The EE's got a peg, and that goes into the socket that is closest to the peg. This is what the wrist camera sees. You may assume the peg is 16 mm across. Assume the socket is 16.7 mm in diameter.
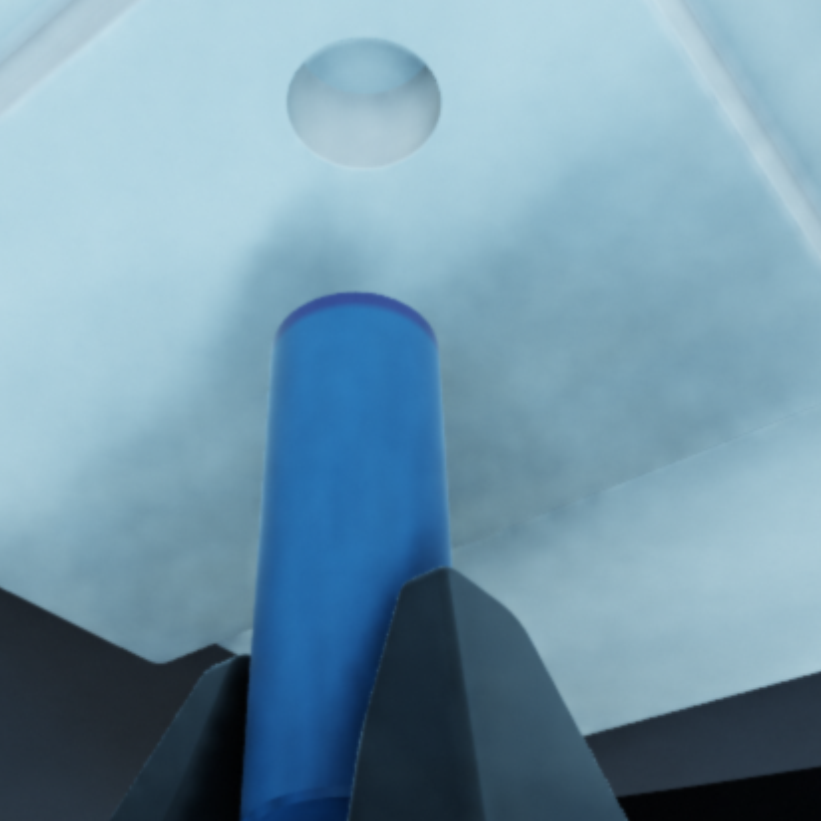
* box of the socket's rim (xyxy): [287, 39, 440, 168]
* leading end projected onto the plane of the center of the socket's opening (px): (359, 122)
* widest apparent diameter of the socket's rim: 152 px
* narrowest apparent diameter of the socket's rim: 129 px
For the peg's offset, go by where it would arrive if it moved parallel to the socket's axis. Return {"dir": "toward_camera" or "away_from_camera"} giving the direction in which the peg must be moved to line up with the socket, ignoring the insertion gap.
{"dir": "toward_camera"}
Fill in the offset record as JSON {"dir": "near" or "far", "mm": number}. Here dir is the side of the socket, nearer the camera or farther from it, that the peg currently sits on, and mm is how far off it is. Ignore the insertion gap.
{"dir": "far", "mm": 2.0}
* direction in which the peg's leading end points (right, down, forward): [0.01, -0.78, 0.62]
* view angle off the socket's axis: 37 degrees
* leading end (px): (355, 353)
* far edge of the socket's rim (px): (362, 169)
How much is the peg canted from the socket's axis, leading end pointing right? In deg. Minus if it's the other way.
-1
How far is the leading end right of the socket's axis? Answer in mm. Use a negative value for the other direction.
-0.5
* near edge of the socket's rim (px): (365, 39)
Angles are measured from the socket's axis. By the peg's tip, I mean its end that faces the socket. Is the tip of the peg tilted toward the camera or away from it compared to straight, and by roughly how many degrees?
Away from the camera, 5°
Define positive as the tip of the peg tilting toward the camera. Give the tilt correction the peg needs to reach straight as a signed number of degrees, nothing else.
5
